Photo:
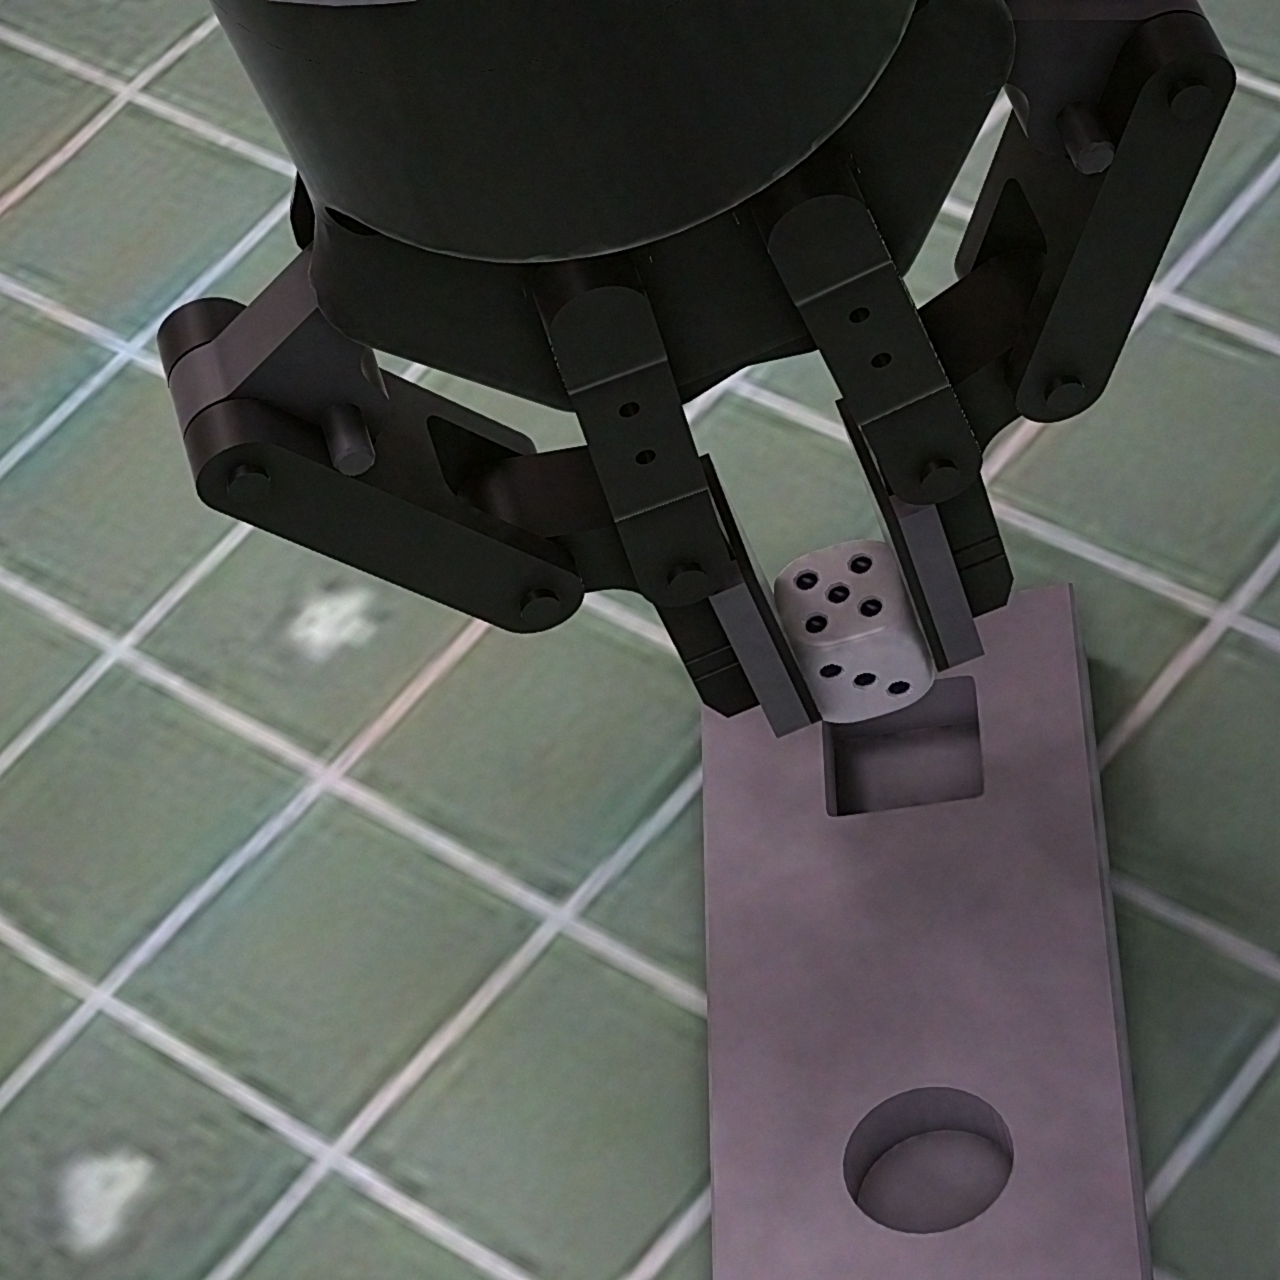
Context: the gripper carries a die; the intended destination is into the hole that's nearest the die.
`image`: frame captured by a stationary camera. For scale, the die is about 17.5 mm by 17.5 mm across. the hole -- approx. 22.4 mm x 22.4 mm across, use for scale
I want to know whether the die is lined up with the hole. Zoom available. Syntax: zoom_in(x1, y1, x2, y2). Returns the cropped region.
zoom_in(710, 510, 1180, 980)
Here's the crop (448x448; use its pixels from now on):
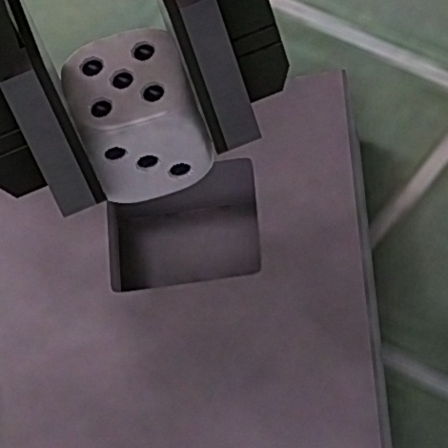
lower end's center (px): (152, 151)
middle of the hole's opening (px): (182, 224)
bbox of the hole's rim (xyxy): [105, 156, 262, 294]
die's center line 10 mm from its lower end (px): (135, 110)
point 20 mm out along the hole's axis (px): (159, 138)
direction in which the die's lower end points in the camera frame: [0.29, 0.58, 0.76]
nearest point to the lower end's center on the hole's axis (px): (157, 128)
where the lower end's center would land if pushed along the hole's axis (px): (177, 247)
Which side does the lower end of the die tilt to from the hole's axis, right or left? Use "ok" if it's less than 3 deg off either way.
right
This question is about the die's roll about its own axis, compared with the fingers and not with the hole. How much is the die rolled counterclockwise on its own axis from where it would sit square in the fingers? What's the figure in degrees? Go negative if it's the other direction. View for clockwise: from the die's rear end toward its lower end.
-7
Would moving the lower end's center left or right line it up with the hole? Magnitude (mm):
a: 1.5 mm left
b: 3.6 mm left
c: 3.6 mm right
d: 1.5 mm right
d
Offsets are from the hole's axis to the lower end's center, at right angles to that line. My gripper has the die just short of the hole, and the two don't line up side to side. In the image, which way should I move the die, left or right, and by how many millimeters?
Right, 1.5 mm
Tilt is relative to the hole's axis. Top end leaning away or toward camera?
toward
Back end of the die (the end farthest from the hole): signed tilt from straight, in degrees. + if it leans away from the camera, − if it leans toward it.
-2°
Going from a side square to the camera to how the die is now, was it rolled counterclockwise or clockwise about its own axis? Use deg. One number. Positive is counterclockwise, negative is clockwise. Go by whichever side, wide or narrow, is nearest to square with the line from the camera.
-8
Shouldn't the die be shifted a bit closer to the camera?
No
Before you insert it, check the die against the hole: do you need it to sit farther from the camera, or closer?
Farther
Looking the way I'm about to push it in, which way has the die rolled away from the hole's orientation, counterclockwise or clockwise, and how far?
Counterclockwise, 7°.
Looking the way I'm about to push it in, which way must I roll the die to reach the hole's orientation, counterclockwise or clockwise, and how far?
Clockwise, 7°.
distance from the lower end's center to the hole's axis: 4.3 mm
